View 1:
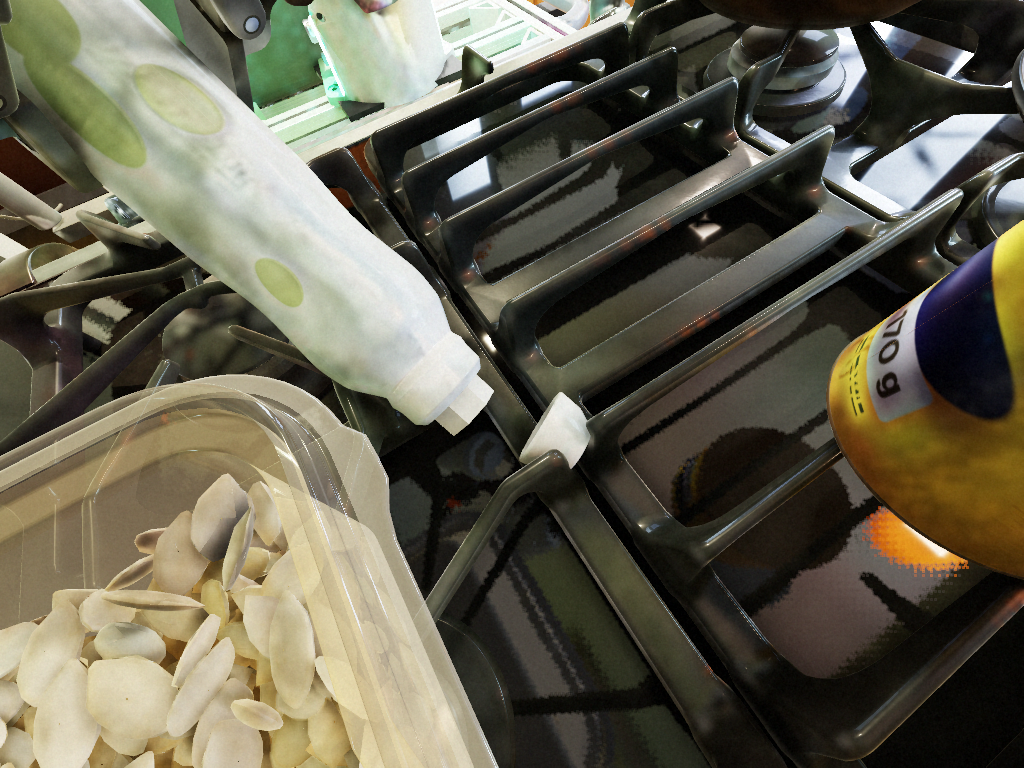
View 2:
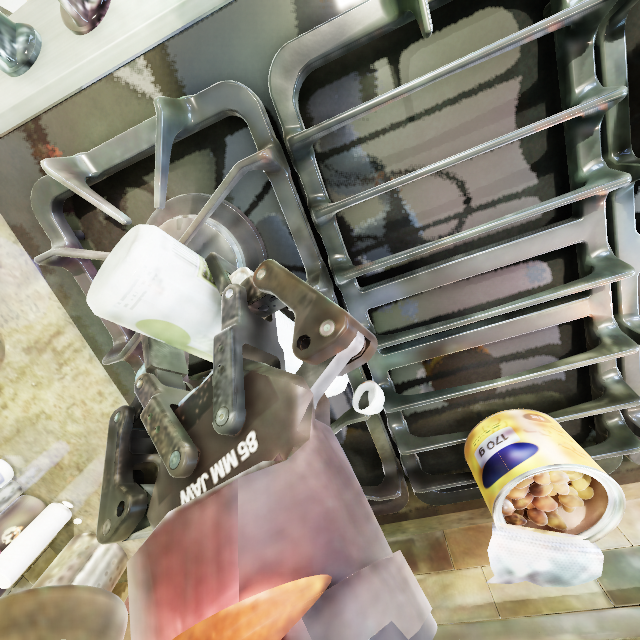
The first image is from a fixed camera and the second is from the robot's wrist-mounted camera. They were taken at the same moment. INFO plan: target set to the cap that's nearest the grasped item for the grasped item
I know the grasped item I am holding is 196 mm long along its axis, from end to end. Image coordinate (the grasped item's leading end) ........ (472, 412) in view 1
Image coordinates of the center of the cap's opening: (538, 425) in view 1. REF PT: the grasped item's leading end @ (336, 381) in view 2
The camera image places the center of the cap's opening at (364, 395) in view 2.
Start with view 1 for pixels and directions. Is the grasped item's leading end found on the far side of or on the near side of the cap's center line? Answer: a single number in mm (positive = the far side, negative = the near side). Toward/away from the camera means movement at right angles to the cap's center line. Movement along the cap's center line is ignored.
7.1
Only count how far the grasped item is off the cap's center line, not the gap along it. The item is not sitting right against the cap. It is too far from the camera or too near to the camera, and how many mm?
Too far from the camera, by 7.1 mm.
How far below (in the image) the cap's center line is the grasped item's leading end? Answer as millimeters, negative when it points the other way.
9.7
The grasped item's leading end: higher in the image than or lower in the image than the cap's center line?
Lower
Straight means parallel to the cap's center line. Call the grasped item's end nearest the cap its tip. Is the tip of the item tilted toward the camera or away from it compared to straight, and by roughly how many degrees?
Away from the camera, 16°
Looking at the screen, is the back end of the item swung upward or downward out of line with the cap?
upward
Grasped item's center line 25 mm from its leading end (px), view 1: (427, 371)
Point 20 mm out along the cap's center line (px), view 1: (496, 399)
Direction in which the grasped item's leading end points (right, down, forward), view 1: [0.71, 0.68, 0.19]
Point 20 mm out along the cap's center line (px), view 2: (349, 386)
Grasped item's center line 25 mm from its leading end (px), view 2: (320, 372)
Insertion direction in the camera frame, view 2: [0.75, 0.53, 0.40]
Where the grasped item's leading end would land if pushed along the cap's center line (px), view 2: (356, 393)
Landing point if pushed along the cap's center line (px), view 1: (525, 445)
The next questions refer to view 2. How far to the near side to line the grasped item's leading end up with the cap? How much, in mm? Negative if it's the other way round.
11.7
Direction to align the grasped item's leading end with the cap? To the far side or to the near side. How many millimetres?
Near side, 11.7 mm
